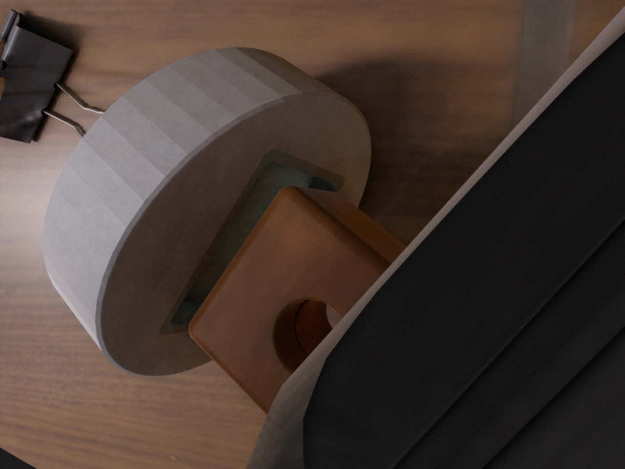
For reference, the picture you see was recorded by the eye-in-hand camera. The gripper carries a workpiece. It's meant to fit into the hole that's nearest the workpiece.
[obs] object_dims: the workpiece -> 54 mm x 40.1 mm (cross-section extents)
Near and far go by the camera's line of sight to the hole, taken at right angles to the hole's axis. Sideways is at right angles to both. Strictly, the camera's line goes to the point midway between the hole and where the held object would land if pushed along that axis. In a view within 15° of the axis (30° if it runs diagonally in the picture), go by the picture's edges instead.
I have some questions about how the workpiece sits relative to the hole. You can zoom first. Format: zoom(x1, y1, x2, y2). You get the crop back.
zoom(50, 30, 410, 390)
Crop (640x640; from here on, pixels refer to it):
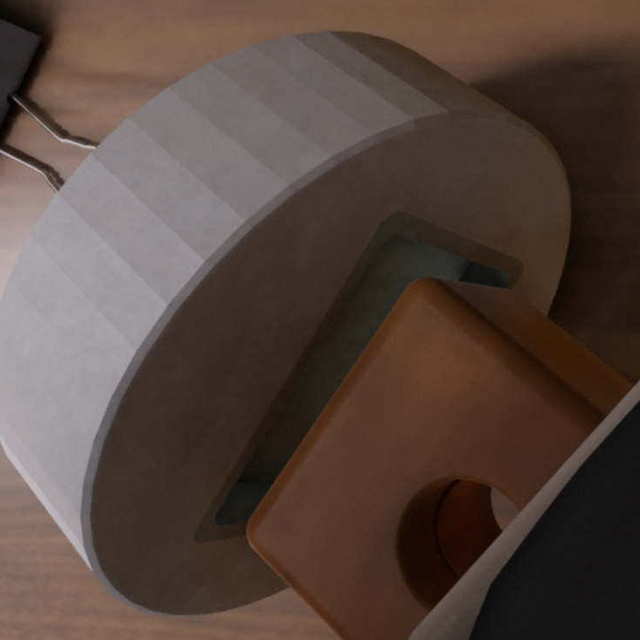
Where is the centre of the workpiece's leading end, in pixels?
[379, 398]
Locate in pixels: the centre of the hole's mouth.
[373, 391]
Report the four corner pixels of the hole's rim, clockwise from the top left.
[388, 230], [513, 276], [363, 504], [208, 527]
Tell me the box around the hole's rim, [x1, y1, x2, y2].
[208, 230, 513, 527]
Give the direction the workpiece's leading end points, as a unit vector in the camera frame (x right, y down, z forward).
[-0.73, -0.62, 0.27]
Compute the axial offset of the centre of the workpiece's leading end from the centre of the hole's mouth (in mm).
4.3
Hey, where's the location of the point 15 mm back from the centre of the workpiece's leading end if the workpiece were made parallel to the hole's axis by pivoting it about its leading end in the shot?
[437, 451]
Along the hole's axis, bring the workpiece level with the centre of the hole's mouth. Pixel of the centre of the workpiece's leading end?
[363, 383]
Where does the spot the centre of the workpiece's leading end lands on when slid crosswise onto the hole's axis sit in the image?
[389, 405]
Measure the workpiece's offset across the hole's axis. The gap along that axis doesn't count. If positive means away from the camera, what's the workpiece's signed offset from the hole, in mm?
-4.8 mm
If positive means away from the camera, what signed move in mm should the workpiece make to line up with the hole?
+4.8 mm
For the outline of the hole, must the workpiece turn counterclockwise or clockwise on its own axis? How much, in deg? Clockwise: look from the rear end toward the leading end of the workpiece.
0°
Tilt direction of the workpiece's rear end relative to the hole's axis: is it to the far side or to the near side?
far side
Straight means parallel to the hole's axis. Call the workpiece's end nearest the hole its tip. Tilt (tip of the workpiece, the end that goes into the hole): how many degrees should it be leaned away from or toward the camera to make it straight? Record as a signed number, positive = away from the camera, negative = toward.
9°
